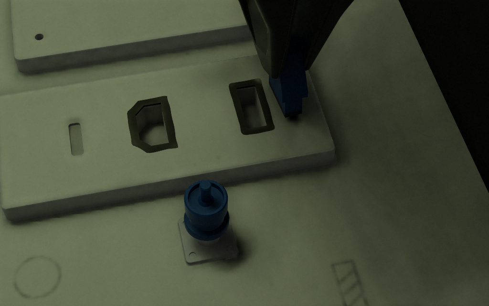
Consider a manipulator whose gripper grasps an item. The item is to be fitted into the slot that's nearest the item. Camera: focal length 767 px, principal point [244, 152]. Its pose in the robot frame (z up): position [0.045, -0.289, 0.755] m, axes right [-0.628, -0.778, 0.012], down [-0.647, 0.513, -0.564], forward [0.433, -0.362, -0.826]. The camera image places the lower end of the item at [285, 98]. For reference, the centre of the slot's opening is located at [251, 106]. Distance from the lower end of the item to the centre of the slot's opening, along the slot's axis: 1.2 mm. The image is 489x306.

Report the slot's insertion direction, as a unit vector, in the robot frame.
[0.00, 0.00, -1.00]
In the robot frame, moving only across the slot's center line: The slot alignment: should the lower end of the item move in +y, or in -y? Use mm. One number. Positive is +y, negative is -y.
11.5
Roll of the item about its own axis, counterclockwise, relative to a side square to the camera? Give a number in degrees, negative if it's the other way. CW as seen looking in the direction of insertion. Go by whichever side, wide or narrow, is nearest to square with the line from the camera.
20
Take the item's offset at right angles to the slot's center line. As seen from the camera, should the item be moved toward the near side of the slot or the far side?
near
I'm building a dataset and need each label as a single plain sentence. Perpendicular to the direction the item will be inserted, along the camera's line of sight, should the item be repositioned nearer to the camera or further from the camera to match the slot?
It should be repositioned nearer to the camera.
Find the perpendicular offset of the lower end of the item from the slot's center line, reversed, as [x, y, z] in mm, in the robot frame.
[5.5, 11.5, 0.0]
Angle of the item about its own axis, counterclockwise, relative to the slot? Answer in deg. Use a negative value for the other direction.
5
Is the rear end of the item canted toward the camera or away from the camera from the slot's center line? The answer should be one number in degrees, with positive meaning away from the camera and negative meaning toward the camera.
5
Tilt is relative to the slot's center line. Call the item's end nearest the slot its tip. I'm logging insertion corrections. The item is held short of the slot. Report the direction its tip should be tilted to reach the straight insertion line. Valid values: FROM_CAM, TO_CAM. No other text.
FROM_CAM
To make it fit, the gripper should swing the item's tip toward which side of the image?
Left
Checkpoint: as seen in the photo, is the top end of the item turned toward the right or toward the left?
left
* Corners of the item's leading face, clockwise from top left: [268, 83], [285, 79], [302, 113], [284, 117]
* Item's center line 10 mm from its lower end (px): [285, 78]
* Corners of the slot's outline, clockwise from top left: [235, 87], [255, 84], [267, 125], [247, 129]
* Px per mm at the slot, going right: 2.7
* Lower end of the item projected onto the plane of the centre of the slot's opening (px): [285, 100]
